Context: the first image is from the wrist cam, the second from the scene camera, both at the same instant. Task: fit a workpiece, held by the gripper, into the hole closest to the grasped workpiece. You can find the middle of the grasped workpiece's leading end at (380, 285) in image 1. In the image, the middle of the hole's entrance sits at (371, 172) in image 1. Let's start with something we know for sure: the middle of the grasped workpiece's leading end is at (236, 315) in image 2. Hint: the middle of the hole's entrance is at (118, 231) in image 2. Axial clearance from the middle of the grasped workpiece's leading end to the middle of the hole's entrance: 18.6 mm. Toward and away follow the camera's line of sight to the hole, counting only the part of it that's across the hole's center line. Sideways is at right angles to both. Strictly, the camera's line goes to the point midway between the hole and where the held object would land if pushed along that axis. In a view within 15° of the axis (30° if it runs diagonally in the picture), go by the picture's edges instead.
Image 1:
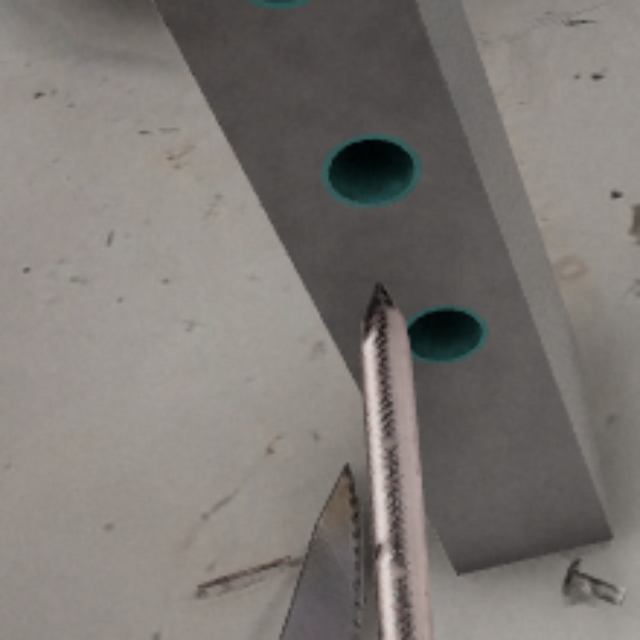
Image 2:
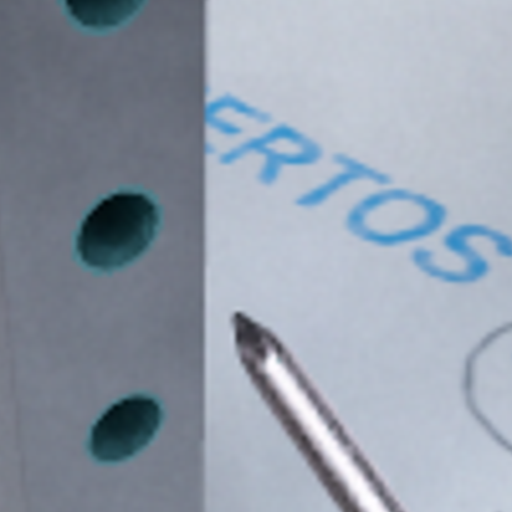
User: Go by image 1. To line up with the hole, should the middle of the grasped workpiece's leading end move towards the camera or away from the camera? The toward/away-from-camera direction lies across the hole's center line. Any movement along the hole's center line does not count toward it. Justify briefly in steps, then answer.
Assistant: Image 1: leading end at (380, 285), hole at (371, 172)
Image 2: leading end at (236, 315), hole at (118, 231)
Let g be the gap along the axis, d the offset away from image 1's camera, and s the offset to the right in image 1
s ≈ 0.0 mm
In image 1 it looks 10.3 mm out along the axis: 0.64 g + 0.77 d = 10.3
In image 2 it looks -1.6 mm across the axis (down is positive): 0.78 d - 0.63 s = -1.6
Solving: g = 18.6 mm, d = -2.1 mm
Final answer: away

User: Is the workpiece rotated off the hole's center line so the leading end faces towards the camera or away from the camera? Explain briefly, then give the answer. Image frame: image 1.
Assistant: If it were straight, the workpiece would be seen about 44° from end-on
It's seen about 57° from end-on
Its rear end leans 57 - 44 = 13° away from the camera, so its leading end points towards the camera
Final answer: towards
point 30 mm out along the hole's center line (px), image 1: (388, 392)
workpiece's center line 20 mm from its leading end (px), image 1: (393, 481)
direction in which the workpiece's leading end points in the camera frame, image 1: [-0.05, -0.90, 0.43]
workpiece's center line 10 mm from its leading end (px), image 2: (295, 399)
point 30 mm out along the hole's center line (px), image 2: (308, 408)
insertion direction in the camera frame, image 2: [-0.60, -0.56, 0.58]
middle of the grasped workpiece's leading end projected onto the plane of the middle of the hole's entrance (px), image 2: (122, 211)
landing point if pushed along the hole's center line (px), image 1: (370, 155)

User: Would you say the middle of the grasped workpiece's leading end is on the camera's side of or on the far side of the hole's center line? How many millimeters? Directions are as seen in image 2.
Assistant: 1.3 mm to the camera's side

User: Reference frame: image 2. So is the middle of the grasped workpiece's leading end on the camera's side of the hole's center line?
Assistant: yes
